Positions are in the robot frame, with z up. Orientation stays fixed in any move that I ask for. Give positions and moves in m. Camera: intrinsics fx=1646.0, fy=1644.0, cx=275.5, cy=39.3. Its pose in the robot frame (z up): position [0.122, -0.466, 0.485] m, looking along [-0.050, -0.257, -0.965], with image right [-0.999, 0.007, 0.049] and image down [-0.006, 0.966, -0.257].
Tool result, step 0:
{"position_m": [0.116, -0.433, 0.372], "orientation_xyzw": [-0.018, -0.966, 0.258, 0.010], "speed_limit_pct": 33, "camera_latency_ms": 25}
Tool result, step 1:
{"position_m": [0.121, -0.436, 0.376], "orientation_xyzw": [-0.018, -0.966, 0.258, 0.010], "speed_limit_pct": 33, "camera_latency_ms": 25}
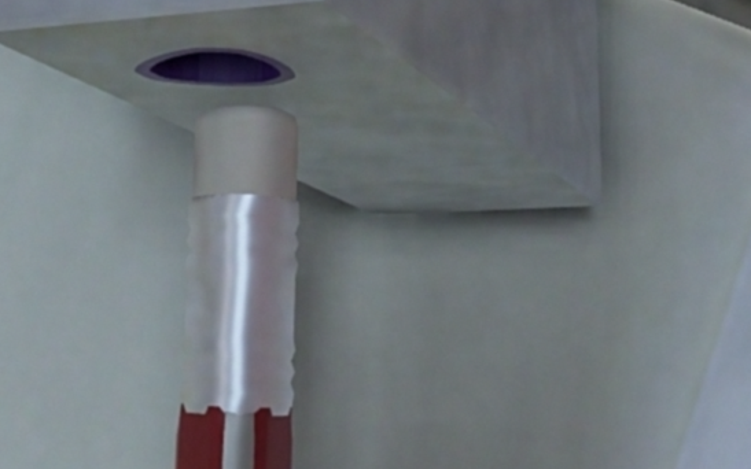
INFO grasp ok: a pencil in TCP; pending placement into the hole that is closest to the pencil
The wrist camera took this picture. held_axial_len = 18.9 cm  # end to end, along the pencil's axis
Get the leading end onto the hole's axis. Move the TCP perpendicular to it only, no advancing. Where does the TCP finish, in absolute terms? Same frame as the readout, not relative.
[0.123, -0.436, 0.376]
